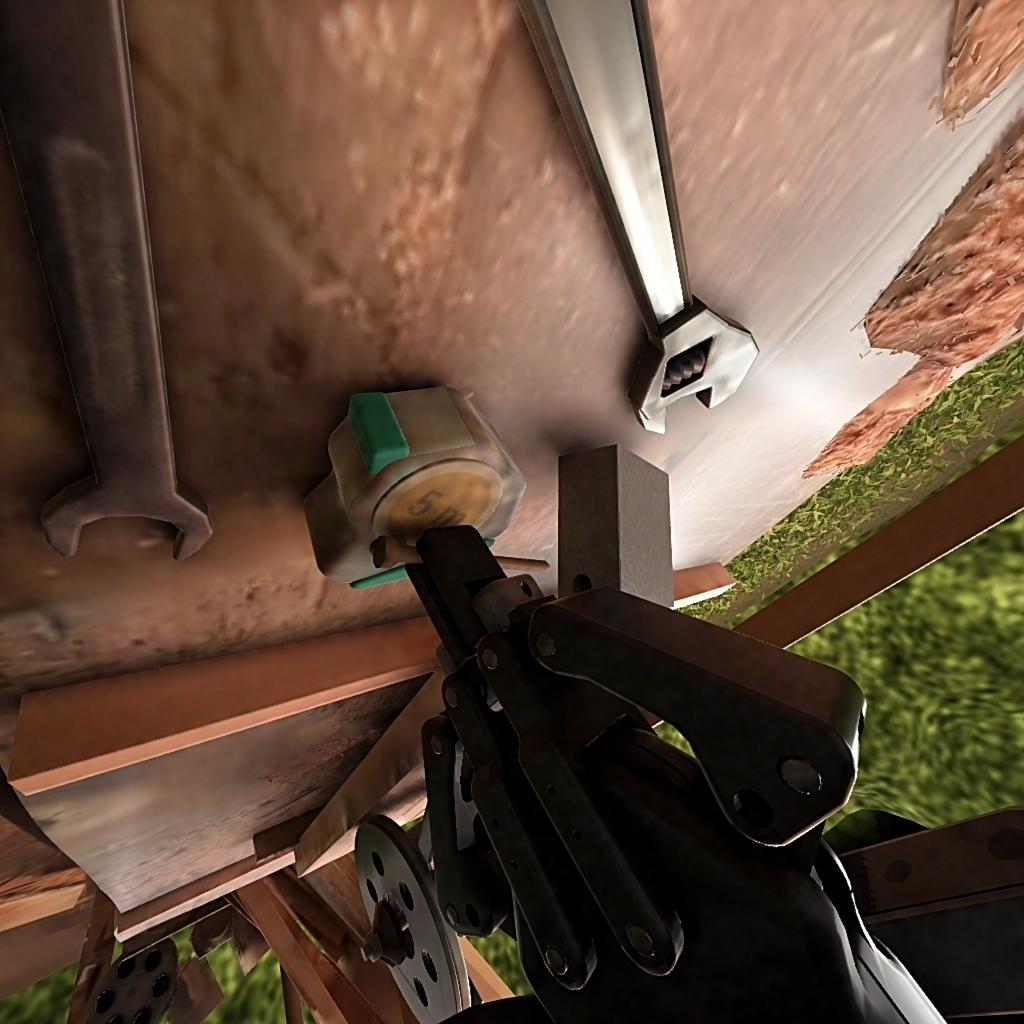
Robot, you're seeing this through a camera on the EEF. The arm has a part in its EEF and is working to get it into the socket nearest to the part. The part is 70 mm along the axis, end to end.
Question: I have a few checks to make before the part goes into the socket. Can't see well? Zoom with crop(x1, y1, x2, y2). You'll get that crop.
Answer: crop(490, 500, 620, 630)
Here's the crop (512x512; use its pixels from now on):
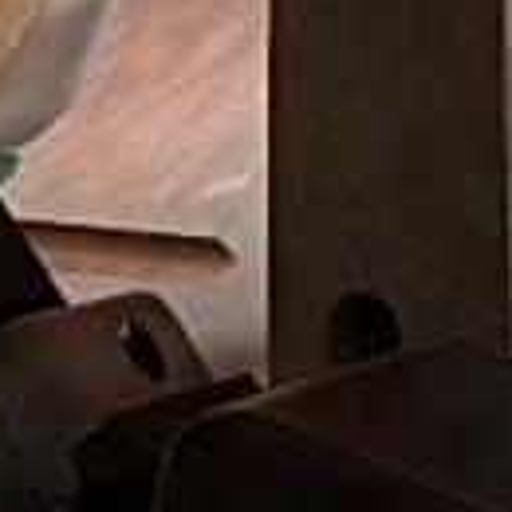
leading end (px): (244, 263)
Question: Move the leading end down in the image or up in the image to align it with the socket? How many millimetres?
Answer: down, 6.6 mm
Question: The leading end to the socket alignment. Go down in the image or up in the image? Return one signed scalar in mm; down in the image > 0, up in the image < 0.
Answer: 6.6
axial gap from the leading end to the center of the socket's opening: 19.1 mm
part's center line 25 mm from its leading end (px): (47, 246)
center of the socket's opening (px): (361, 336)
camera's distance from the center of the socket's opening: 18.5 cm
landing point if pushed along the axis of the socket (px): (344, 273)
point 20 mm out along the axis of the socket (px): (256, 331)
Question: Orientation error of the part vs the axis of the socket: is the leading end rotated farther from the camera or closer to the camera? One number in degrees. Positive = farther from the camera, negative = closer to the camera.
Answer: -11
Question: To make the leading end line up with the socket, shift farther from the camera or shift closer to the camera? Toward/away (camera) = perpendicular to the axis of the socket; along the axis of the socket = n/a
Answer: closer
